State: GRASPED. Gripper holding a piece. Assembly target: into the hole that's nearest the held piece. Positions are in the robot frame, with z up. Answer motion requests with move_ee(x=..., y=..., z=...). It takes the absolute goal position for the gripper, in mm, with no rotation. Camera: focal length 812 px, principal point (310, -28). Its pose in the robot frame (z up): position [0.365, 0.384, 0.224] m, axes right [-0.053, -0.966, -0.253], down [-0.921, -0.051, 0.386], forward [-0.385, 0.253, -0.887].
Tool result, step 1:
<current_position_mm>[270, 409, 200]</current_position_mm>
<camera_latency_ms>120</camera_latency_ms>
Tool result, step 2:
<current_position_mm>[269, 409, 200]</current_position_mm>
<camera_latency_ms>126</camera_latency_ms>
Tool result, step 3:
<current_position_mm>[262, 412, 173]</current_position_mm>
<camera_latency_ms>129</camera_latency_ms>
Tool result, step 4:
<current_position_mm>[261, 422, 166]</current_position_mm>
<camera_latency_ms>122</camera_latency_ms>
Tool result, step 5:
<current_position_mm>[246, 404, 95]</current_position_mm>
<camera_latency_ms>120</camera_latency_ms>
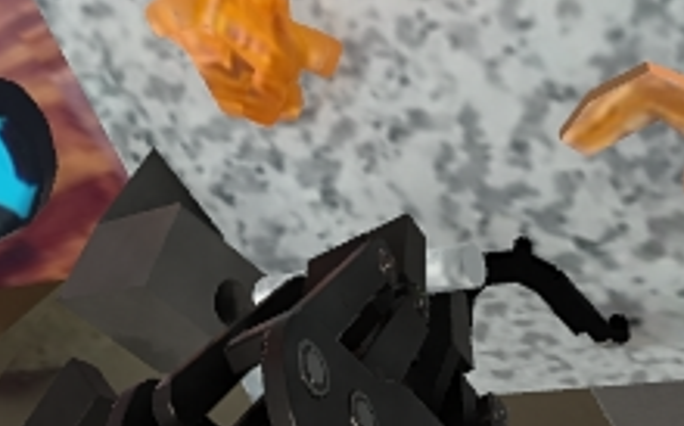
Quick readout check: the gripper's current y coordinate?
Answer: 404 mm

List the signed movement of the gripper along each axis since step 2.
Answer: [-23, -5, -105]
